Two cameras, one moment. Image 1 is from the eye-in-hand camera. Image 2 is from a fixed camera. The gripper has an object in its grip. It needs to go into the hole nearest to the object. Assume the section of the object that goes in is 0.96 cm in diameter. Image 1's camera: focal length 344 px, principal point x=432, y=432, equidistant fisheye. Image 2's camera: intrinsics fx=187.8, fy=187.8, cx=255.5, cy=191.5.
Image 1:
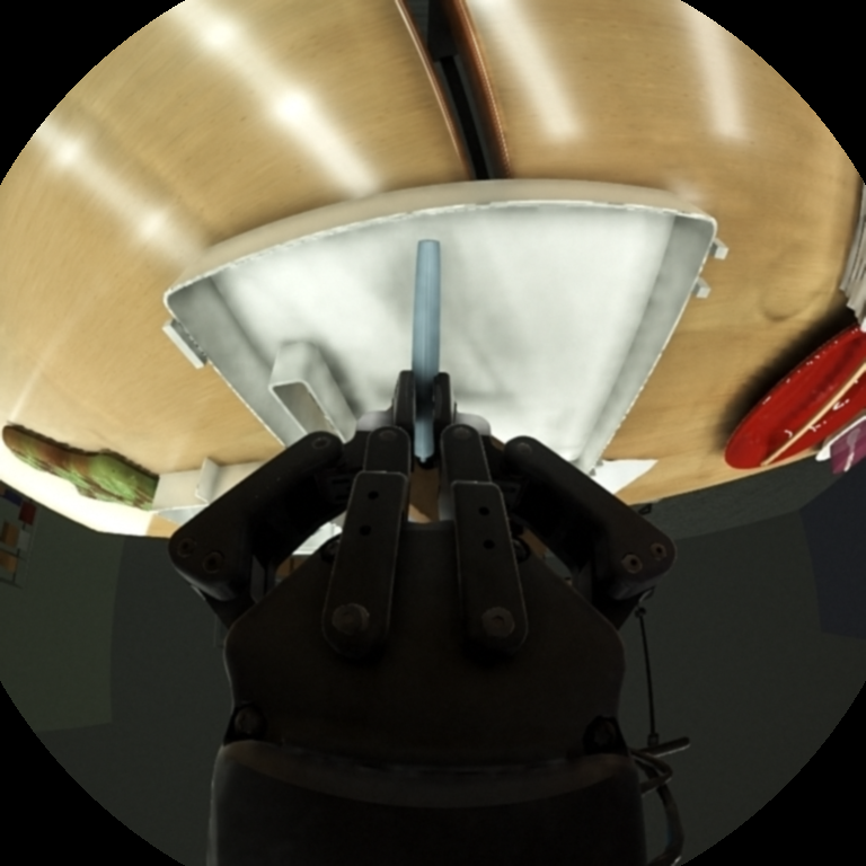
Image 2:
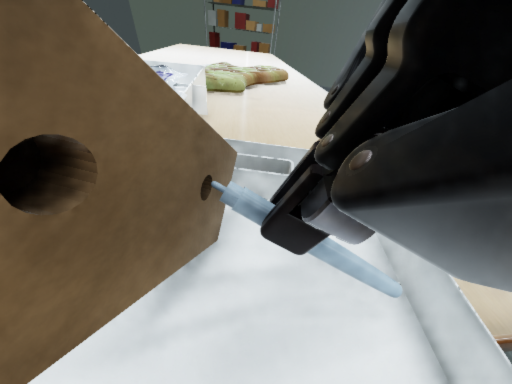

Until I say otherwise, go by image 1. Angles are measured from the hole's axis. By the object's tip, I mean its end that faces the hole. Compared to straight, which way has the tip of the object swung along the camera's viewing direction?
Toward the camera
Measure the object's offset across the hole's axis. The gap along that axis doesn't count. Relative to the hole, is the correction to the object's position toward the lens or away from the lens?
Away from the lens
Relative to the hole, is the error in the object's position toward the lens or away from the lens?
Toward the lens
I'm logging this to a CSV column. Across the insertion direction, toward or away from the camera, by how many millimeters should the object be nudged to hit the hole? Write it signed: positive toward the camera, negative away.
-1.5
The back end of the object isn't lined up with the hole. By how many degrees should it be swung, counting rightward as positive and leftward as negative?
-2°
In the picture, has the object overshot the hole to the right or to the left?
It has overshot to the left.
